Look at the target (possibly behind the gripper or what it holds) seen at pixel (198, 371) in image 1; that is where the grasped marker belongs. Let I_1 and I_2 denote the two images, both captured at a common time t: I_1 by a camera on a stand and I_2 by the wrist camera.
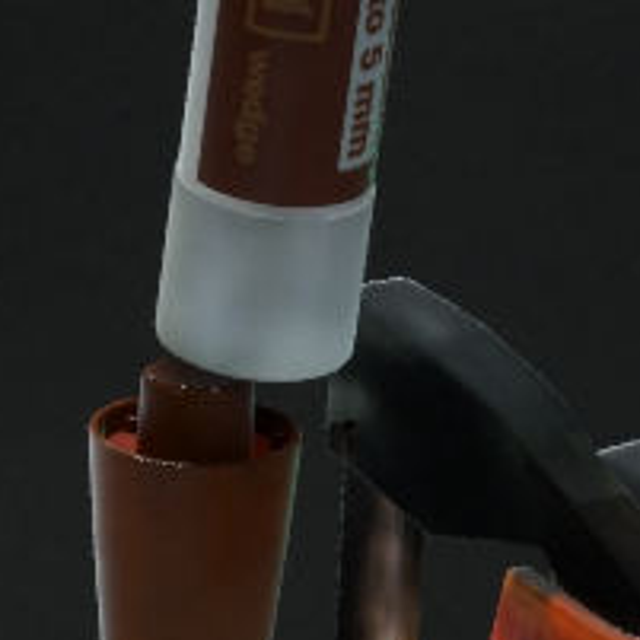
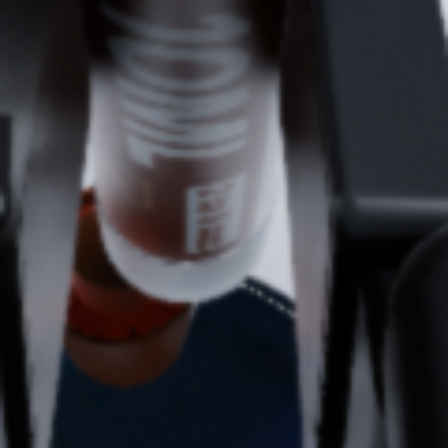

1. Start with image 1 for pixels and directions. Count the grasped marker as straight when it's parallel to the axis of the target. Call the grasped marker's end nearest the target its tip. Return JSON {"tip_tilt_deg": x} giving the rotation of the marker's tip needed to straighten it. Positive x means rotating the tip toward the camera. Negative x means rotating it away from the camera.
{"tip_tilt_deg": 6}
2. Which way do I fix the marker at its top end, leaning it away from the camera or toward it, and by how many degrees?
Away from the camera, 6°
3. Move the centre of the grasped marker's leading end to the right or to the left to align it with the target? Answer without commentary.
left
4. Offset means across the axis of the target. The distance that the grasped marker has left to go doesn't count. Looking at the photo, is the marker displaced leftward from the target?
No
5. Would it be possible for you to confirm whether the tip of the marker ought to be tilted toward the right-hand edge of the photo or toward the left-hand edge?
It ought to be tilted toward the right-hand edge.
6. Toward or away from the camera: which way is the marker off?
Away from the camera
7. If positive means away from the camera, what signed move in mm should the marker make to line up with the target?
-6 mm
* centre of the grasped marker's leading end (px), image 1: (253, 339)
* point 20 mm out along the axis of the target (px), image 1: (208, 156)
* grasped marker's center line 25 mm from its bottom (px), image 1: (287, 82)
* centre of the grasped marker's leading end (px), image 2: (185, 220)
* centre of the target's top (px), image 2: (115, 243)
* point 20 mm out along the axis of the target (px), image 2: (106, 163)
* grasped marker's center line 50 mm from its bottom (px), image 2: (186, 42)
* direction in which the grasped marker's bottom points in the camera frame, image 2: [0.08, 0.35, 0.93]
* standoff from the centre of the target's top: 1 mm
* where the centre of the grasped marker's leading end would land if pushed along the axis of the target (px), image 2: (185, 224)
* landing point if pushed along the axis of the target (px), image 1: (253, 351)
